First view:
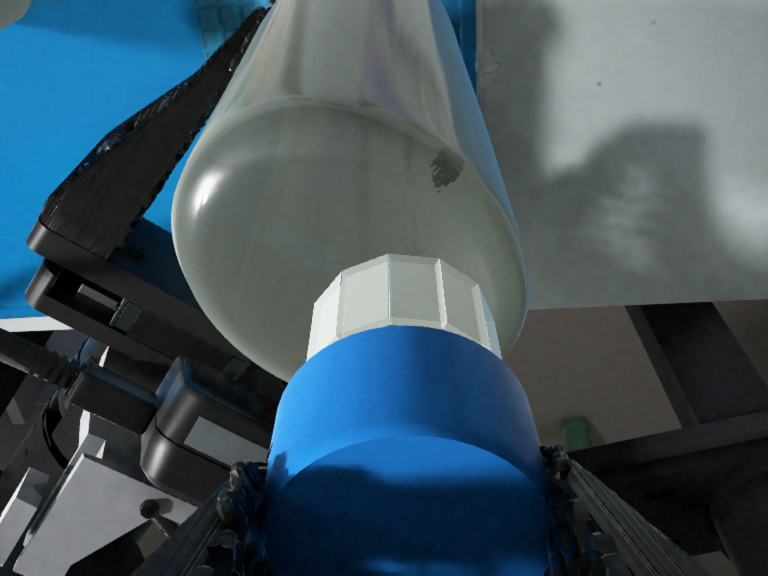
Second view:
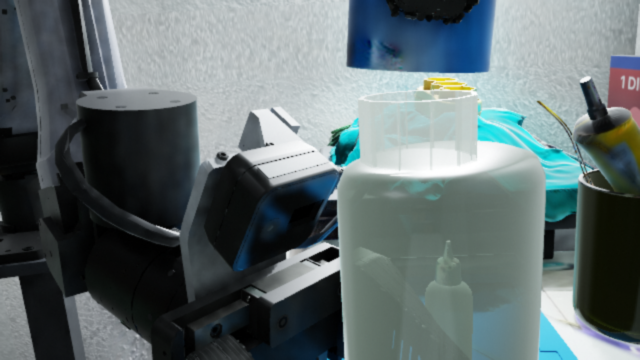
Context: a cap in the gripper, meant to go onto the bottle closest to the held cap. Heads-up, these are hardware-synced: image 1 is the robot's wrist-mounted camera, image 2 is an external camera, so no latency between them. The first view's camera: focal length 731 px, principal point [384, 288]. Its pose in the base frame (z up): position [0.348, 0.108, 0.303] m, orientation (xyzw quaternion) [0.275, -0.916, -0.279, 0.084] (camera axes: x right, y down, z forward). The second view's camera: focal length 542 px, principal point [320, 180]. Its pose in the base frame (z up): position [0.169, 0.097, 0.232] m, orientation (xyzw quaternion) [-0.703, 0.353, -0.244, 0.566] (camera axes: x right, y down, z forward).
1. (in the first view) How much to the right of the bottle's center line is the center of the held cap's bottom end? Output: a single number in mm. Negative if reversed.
-0.2

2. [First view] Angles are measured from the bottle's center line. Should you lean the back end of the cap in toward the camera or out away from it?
away

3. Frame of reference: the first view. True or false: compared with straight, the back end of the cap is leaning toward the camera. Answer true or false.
true

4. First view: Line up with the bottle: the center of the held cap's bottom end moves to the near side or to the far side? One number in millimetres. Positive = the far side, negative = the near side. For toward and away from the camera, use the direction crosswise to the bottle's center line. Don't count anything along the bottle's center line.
-0.1

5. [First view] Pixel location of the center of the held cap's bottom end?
[403, 434]

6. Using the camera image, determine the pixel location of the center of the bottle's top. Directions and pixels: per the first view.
[404, 400]

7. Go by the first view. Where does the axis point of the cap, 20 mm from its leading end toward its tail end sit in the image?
[408, 539]

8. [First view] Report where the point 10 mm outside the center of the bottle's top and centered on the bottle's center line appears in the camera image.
[405, 447]

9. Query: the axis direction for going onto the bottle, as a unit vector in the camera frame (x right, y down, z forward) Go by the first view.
[0.00, -0.56, 0.83]

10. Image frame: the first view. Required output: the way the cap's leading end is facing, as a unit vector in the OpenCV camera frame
[-0.01, -0.49, 0.87]

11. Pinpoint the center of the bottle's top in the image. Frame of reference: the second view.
[416, 95]

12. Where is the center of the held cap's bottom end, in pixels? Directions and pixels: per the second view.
[416, 68]

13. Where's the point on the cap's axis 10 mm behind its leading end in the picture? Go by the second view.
[418, 30]

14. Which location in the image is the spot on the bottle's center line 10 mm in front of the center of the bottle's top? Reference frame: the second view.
[416, 58]

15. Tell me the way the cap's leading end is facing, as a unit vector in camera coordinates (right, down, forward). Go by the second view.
[-0.03, 0.97, 0.25]

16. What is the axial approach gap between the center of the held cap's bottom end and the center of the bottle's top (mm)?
7.3 mm

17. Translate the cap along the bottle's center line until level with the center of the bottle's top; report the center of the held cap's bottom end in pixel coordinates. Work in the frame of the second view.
[416, 95]

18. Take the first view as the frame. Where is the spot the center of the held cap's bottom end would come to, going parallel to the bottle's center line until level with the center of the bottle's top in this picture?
[402, 400]

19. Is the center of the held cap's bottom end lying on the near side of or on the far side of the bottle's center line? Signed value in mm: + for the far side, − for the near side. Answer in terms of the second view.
+0.2

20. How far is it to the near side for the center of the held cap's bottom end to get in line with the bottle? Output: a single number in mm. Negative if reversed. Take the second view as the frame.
+0.2
